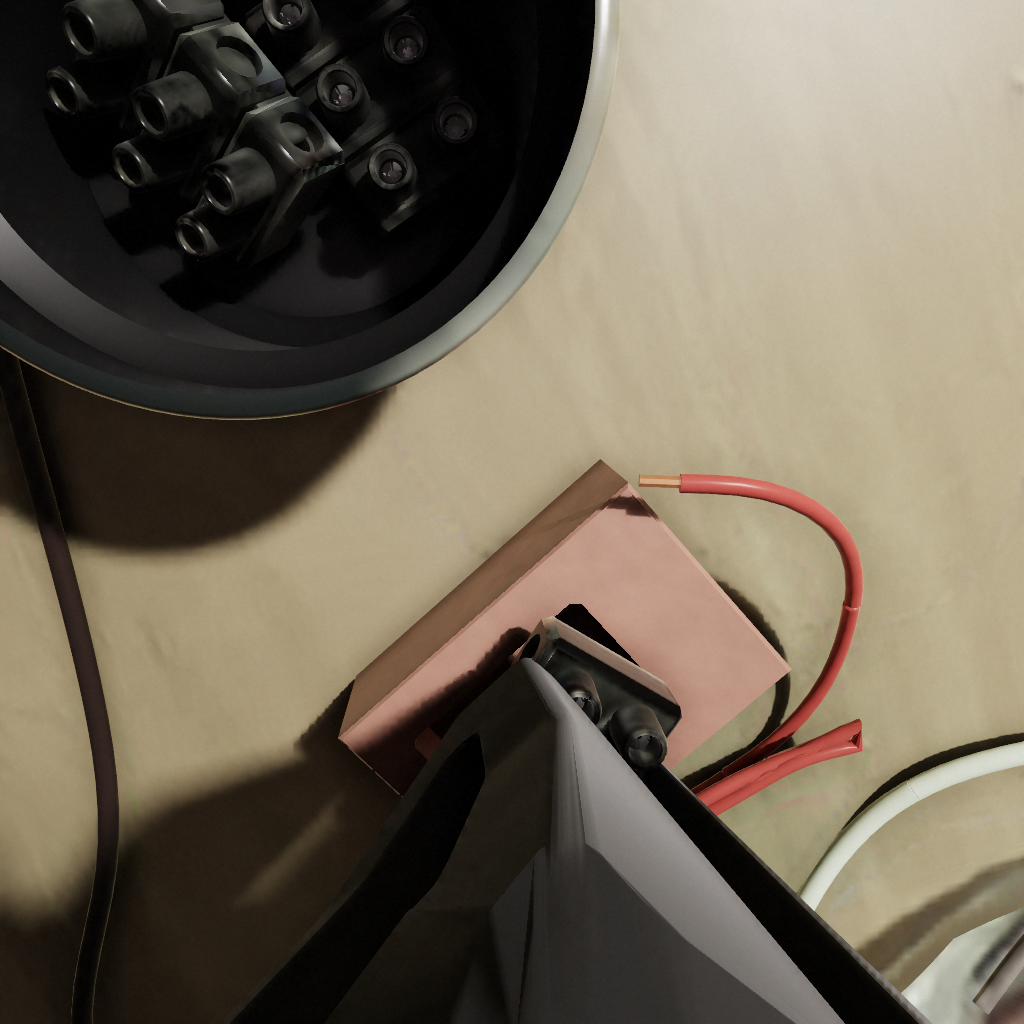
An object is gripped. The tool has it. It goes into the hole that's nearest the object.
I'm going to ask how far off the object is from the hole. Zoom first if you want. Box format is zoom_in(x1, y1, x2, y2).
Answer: zoom_in(340, 370, 830, 860)
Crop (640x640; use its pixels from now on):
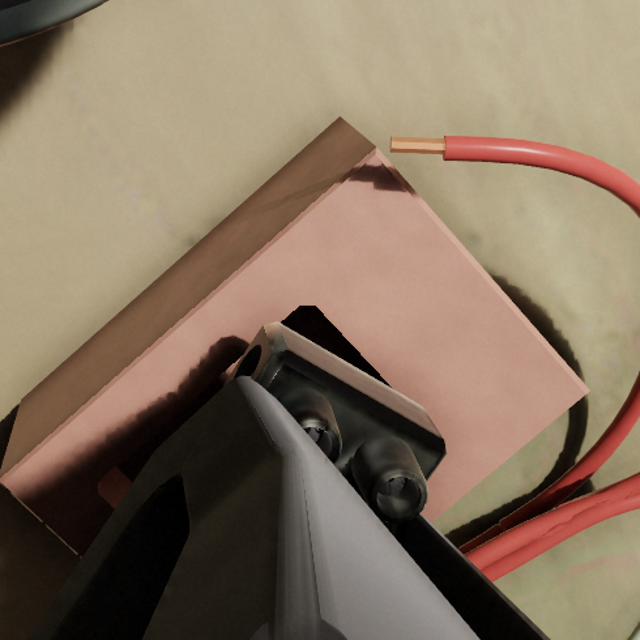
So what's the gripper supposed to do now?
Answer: Turn the object 15.6° clockwise, as seen from its rear end. Move the object 1.8 mm further from the camera. Then slide it straight in.
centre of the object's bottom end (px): x=270, y=476
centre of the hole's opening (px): x=265, y=461
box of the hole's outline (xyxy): [91, 298, 436, 613]
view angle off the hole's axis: 28.1°
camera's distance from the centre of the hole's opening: 12.4 cm
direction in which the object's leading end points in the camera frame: [-0.08, -0.22, 0.97]
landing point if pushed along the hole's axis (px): x=263, y=447
